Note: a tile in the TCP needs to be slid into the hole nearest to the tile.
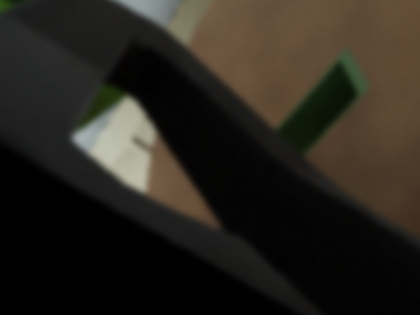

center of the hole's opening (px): [289, 142]
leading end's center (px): [98, 107]
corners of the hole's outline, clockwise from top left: [339, 59], [359, 95], [240, 216], [229, 180]
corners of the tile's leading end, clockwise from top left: [51, 131], [157, 50], [156, 75], [48, 154]
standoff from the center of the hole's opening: 32 mm
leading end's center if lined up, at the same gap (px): [105, 88]
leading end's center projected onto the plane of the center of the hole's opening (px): [283, 158]

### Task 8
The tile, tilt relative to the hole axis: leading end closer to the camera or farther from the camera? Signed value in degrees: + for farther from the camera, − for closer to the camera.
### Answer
1

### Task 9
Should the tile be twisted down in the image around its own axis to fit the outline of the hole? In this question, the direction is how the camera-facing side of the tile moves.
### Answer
no

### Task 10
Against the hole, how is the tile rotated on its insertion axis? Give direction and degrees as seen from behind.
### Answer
Clockwise 15°

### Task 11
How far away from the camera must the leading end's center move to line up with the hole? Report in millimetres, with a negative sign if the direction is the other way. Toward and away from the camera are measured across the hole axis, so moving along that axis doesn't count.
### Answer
0

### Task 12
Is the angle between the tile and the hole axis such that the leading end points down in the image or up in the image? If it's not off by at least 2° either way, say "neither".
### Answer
down

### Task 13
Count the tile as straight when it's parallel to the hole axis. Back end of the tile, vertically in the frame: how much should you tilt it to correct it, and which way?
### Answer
7°, down
